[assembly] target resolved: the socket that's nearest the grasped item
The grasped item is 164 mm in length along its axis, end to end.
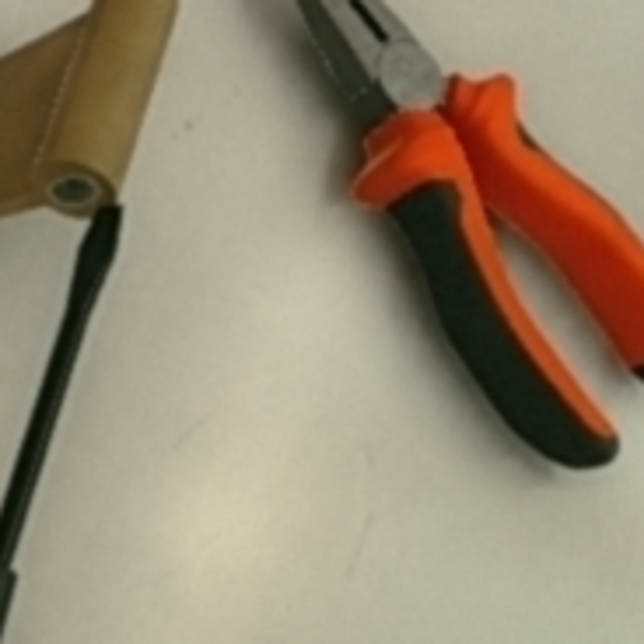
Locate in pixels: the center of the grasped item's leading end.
[111, 206]
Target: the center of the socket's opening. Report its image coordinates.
[73, 191]
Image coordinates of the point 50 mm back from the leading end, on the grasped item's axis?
[27, 467]
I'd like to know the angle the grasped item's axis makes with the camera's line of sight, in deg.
55°
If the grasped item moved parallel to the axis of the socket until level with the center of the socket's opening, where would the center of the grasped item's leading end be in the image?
[114, 198]
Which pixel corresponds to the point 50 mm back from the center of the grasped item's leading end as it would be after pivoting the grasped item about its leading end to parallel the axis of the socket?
[28, 467]
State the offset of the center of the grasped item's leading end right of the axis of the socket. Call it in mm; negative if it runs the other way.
+7.2
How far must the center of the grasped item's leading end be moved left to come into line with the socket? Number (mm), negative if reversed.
+7.2
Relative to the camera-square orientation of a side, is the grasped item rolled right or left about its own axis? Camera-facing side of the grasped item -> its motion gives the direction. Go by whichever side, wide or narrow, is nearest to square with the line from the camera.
Left
